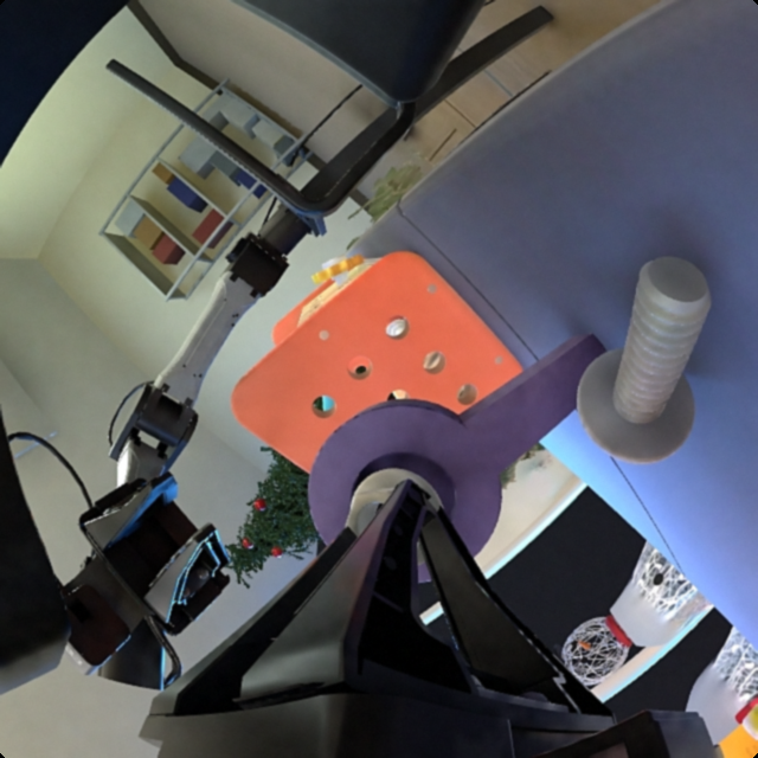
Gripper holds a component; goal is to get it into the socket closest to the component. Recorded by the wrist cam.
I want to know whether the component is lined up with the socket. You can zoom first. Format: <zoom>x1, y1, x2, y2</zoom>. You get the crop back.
<zoom>300, 420, 490, 610</zoom>
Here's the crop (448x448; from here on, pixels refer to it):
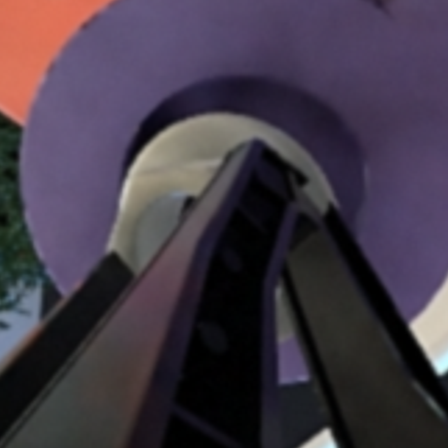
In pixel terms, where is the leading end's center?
(229, 232)
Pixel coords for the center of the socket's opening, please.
(243, 195)
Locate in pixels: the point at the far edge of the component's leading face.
(203, 336)
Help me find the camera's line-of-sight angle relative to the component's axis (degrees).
30.1°
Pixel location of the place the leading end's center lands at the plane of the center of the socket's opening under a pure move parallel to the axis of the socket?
(235, 207)
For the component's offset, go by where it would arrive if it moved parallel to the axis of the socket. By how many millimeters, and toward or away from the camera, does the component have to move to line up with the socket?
2 mm toward the camera.
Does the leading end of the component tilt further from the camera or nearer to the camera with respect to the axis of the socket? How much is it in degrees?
further, 5.7°
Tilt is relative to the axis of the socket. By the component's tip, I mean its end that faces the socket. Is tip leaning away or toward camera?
away
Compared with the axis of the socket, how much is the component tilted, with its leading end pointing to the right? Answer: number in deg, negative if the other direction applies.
23.7
